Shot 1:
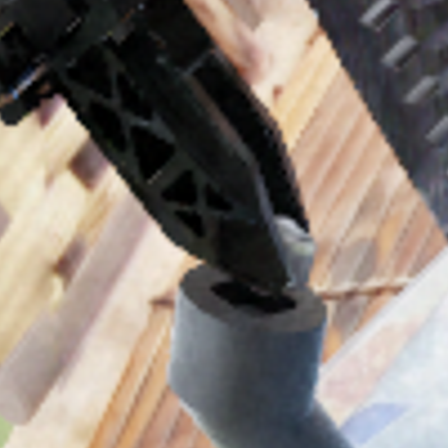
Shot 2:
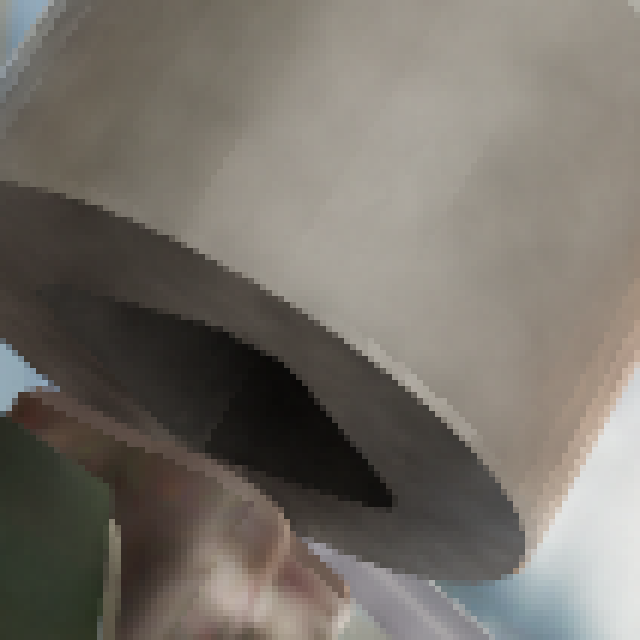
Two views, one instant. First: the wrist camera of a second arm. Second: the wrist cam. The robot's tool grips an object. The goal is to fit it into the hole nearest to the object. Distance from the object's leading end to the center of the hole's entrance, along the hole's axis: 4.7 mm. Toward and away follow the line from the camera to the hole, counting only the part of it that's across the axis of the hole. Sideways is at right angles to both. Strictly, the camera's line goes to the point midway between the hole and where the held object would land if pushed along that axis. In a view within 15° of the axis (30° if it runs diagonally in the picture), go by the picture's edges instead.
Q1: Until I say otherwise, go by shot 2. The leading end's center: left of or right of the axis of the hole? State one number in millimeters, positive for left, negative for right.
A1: -2

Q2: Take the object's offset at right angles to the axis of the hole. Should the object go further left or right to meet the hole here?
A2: left

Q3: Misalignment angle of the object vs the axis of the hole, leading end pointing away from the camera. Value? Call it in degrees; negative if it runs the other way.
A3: -3.8

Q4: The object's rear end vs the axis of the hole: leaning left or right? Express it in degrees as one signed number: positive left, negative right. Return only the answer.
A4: 0.9

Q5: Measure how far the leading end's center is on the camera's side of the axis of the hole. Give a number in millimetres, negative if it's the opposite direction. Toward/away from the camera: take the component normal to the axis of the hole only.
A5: -2

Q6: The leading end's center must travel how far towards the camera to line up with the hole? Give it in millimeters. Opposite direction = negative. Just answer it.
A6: 2

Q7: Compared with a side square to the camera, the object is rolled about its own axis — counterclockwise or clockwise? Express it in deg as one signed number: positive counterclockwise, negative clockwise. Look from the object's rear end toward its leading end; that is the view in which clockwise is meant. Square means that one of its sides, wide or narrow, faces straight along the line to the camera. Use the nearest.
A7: 35.6

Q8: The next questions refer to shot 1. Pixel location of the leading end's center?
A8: (265, 277)

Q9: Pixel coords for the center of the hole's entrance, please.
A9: (253, 296)

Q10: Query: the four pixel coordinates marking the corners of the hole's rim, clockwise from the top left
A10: (203, 286), (254, 274), (304, 306), (253, 319)

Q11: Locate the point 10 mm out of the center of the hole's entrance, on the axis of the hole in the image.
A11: (260, 257)

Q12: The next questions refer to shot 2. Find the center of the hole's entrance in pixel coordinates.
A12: (218, 399)

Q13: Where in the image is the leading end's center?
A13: (195, 490)

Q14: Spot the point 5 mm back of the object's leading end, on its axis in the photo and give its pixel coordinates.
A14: (150, 563)

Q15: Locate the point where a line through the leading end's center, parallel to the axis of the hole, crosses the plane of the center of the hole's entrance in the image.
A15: (235, 423)

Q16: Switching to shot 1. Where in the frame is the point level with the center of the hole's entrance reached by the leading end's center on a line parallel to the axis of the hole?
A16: (262, 295)
